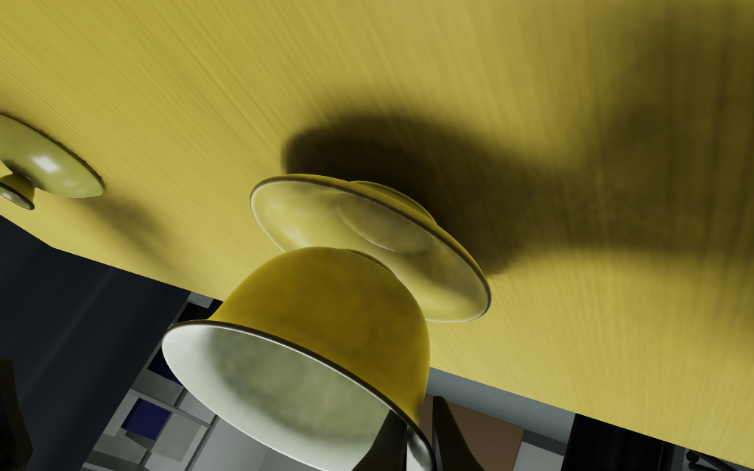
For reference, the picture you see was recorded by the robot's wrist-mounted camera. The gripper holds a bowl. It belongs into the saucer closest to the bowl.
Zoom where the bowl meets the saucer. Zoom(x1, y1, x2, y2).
zoom(110, 81, 500, 471)
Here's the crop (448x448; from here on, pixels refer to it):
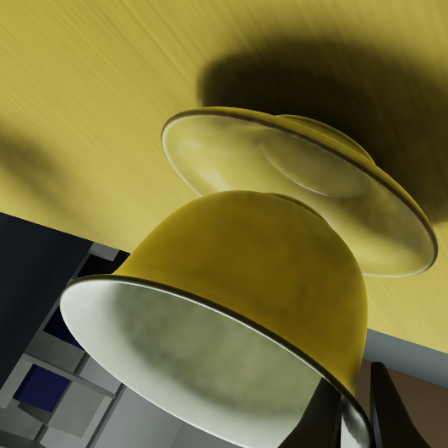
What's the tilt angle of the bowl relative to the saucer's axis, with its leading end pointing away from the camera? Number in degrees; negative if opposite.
15
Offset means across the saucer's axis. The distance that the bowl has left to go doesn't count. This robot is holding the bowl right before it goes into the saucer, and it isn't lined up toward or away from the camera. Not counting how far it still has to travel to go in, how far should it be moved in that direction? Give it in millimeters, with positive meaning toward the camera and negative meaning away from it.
+4.3 mm
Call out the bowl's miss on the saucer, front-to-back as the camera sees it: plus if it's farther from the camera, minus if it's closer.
+4.3 mm
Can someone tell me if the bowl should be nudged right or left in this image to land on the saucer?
It should be nudged left.
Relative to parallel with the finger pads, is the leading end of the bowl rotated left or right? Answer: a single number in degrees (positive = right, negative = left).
17
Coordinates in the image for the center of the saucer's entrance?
(292, 206)
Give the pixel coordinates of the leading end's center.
(287, 227)
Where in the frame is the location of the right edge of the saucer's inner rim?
(420, 269)
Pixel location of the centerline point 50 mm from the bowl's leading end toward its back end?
(220, 364)
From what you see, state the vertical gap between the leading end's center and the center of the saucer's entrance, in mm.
5.6 mm
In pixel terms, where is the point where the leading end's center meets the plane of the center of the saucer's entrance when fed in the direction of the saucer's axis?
(294, 212)
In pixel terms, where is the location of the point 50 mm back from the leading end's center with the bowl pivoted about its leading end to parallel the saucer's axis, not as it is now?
(216, 373)
